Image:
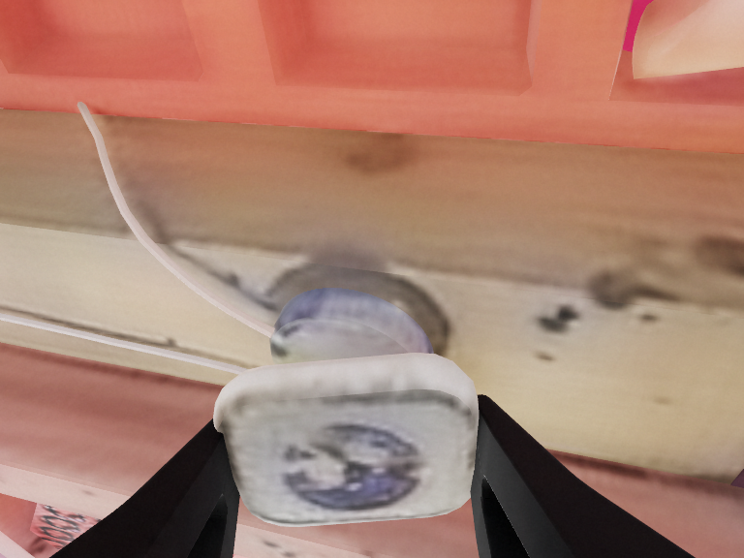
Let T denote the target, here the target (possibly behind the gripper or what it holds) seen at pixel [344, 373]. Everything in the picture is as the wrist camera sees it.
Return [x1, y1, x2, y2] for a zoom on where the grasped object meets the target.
[120, 198, 480, 558]
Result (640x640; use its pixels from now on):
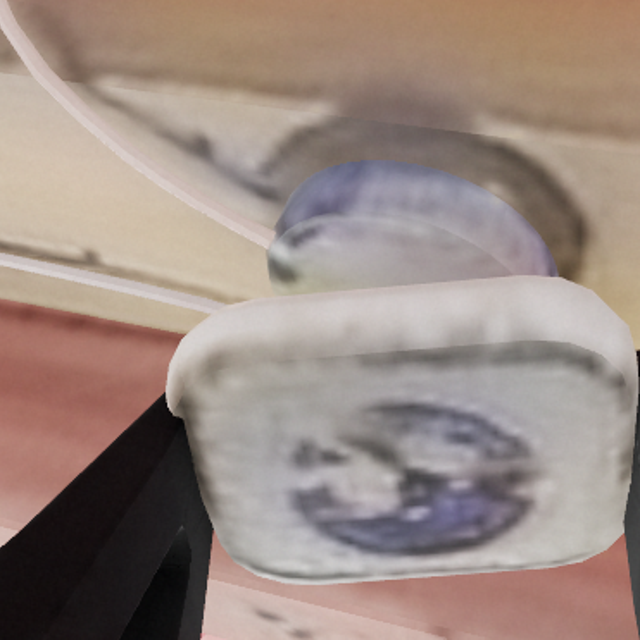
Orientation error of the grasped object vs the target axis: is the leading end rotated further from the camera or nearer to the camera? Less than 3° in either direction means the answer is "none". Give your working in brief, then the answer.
If it were straight, the grasped object would be seen about 62° from end-on
It's seen about 50° from end-on
Its back end leans 62 - 50 = 12° nearer to the camera, so its leading end points further from the camera
Answer: further
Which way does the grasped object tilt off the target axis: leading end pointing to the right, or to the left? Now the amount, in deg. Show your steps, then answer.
Leading end at (413, 398)
10 mm back along its center line: (412, 477)
If it were straight, that would be at (387, 484)
The difference has a component of 21.7 px to the right
At about 10.01 px/mm, that's 21.7 / 10.01 = 2.2 mm
Its back end leans asin(2.2 / 10) = 13° that way, so its leading end points to the left
Answer: left, 13°
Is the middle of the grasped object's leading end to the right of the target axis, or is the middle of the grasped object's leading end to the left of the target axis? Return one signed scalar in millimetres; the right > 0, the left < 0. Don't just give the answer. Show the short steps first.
Leading end at (413, 398), target at (399, 312)
Gap along the axis ≈ 12.9 mm
Pushed straight on, it lands at (443, 301)
Its miss has a component of 38.1 px to the right
Scale that way ≈ 8.56 px/mm
Offset = 38.1 / 8.56 = 4.5 mm
Answer: +4.5
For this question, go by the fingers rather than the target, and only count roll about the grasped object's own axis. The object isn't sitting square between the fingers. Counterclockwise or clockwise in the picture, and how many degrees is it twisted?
Counterclockwise, 6°
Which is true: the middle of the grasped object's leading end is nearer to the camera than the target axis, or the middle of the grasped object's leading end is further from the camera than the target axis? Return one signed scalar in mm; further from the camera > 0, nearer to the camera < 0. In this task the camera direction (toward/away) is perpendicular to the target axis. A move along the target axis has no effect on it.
-5.0
